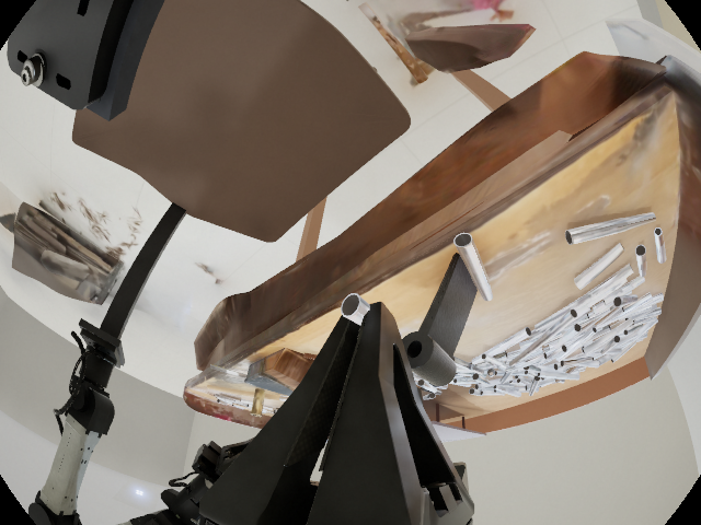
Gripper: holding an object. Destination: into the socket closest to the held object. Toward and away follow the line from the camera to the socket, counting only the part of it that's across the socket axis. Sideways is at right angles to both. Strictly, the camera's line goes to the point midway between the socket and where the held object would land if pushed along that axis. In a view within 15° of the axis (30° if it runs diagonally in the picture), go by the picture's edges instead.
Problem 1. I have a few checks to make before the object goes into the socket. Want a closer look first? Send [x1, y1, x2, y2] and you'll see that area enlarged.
[340, 290, 450, 400]
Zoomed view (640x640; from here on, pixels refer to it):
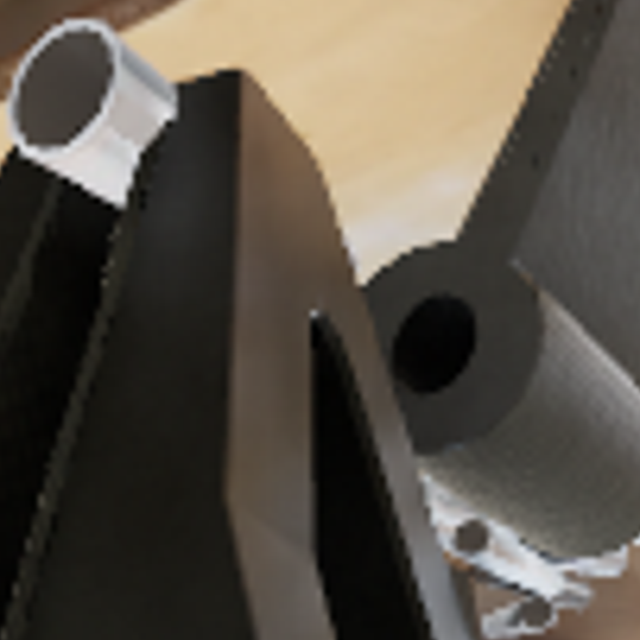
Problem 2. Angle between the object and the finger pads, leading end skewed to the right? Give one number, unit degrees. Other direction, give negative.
0
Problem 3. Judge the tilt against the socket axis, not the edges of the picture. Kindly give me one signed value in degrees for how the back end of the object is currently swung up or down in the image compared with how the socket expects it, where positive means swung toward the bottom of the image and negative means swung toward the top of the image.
+2°
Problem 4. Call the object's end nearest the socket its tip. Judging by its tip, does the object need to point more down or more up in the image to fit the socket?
down
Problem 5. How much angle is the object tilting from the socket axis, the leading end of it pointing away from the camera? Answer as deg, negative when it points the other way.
10
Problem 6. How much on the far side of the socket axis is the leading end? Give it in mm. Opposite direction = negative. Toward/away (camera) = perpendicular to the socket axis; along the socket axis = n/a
5
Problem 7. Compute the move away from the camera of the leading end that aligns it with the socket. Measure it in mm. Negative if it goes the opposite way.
-5
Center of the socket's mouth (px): (433, 344)
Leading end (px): (327, 272)
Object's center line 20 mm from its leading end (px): (214, 195)
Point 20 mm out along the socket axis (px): (317, 248)
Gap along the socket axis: 11 mm
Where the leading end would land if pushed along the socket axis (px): (387, 321)
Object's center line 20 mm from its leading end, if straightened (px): (189, 160)
